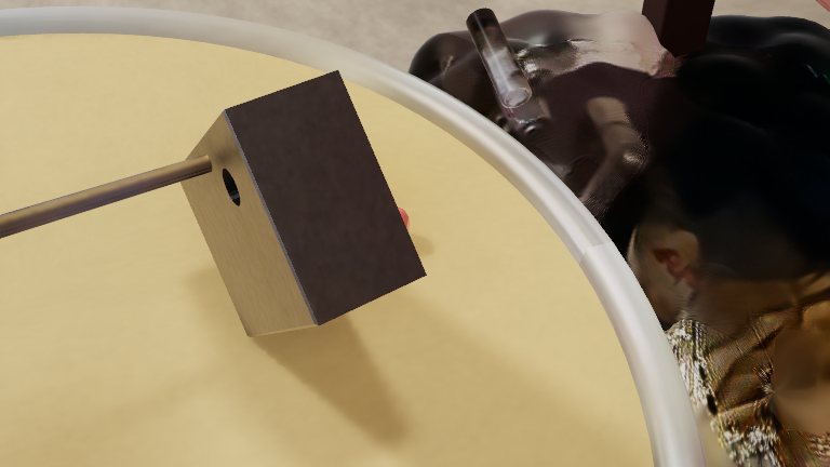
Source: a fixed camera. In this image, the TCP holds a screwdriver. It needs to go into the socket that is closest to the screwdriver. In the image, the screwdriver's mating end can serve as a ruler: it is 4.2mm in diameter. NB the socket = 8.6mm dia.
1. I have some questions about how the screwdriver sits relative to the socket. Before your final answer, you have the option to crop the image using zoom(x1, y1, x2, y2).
zoom(120, 40, 330, 250)
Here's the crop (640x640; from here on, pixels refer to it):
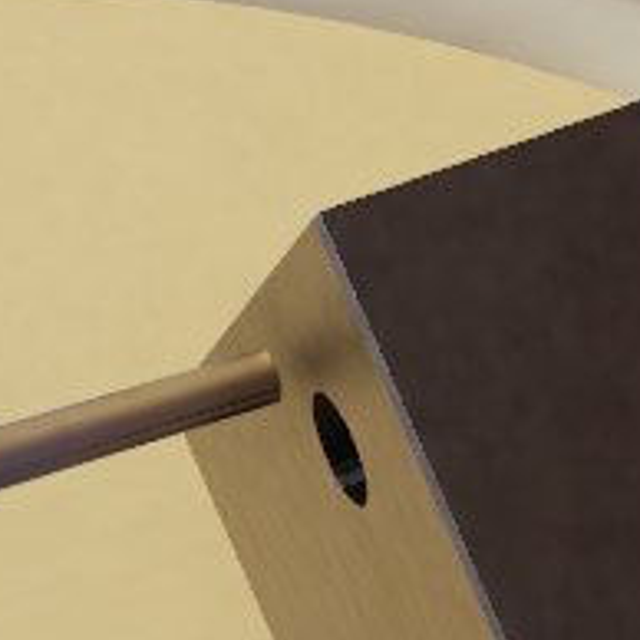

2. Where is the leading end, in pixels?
(269, 375)

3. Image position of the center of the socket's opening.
(339, 449)

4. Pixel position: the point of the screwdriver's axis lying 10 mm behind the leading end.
(136, 416)

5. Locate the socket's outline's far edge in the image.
(324, 454)

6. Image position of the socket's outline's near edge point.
(355, 444)

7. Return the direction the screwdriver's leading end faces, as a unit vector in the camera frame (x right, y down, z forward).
[0.83, -0.32, 0.46]

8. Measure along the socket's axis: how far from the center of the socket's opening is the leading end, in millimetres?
1.5 mm

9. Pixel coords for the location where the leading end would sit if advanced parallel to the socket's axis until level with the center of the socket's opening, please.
(289, 368)

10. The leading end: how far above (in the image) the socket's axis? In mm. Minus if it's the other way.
6.6

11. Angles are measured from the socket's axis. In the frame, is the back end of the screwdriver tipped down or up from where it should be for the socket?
up

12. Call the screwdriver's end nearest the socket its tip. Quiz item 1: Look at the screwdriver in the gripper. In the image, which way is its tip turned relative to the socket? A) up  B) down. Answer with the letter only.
B

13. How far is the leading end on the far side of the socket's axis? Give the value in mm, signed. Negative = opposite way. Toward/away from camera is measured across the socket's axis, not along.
4.3

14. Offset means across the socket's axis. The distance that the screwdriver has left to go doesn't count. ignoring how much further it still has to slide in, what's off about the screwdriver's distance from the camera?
it's too far

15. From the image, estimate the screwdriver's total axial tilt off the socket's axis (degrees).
5
